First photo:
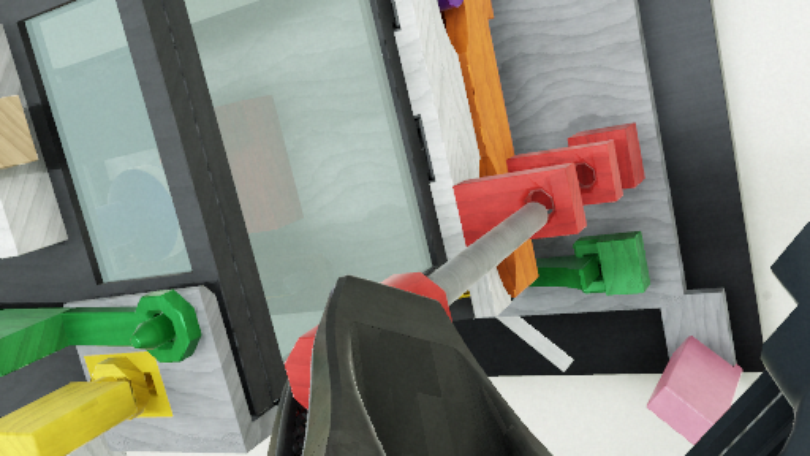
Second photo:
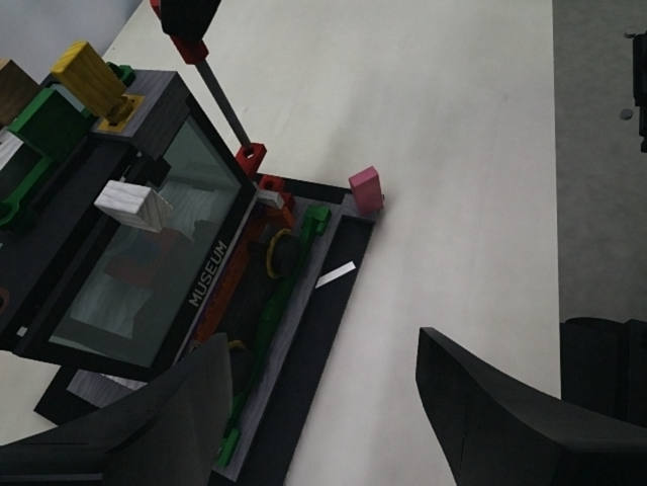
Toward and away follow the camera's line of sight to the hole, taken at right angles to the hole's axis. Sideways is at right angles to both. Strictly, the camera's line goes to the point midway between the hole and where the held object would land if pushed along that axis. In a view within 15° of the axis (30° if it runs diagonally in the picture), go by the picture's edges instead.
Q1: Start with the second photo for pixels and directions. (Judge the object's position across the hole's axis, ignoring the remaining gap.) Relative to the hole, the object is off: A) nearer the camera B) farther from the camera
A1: B
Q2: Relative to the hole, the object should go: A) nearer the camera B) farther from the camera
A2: A
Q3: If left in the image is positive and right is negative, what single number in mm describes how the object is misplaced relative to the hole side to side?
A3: -2.3 mm
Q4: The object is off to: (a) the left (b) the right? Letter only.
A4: b
